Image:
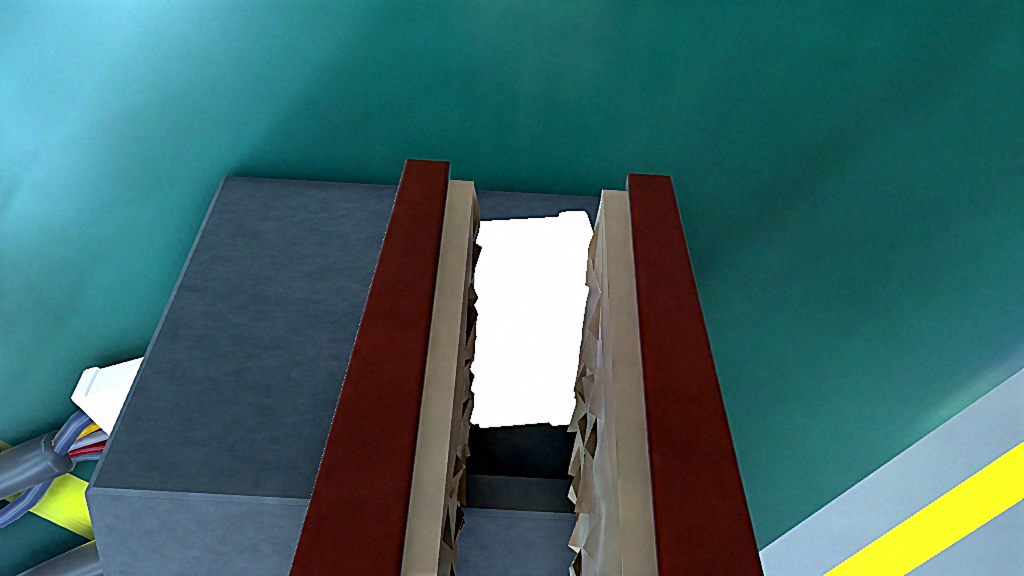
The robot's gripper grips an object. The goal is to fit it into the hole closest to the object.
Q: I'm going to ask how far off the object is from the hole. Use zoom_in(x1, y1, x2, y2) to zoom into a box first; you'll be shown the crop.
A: zoom_in(240, 100, 690, 550)
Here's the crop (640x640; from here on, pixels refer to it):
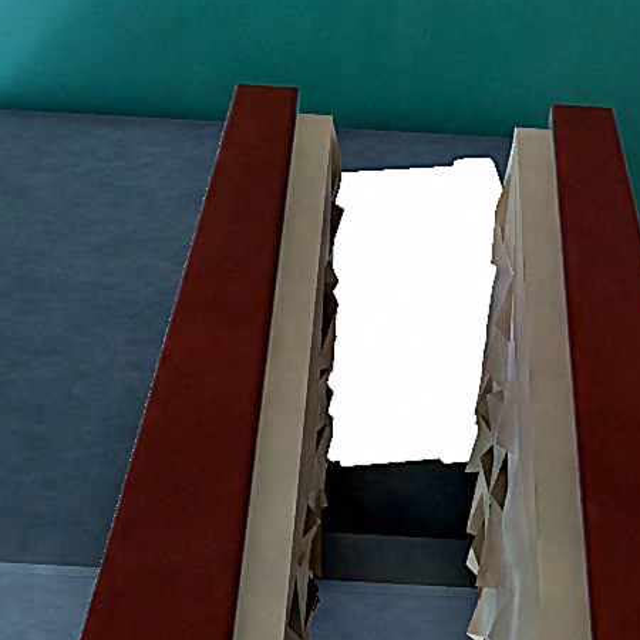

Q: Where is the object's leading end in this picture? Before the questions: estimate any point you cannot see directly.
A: (396, 440)

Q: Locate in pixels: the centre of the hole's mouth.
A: (386, 491)

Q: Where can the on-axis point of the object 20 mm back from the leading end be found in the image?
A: (418, 193)

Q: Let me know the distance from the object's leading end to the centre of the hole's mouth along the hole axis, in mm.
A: 0 mm

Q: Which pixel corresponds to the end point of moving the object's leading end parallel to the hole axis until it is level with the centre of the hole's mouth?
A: (396, 443)

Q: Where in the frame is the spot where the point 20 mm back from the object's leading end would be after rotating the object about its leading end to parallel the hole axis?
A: (414, 176)

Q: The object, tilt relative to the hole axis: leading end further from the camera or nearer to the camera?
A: Further

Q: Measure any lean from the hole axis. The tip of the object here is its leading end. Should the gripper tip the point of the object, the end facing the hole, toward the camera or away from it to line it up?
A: Toward the camera

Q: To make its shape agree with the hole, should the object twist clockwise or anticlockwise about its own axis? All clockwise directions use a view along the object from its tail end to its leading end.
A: Clockwise

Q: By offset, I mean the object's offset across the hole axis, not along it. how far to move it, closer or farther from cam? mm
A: closer, 4 mm

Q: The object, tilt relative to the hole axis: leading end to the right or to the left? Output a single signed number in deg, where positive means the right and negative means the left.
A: -0.8

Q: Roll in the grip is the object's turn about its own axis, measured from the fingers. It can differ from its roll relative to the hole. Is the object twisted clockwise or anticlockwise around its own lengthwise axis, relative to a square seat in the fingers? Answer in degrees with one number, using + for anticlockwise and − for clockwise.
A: 11.2
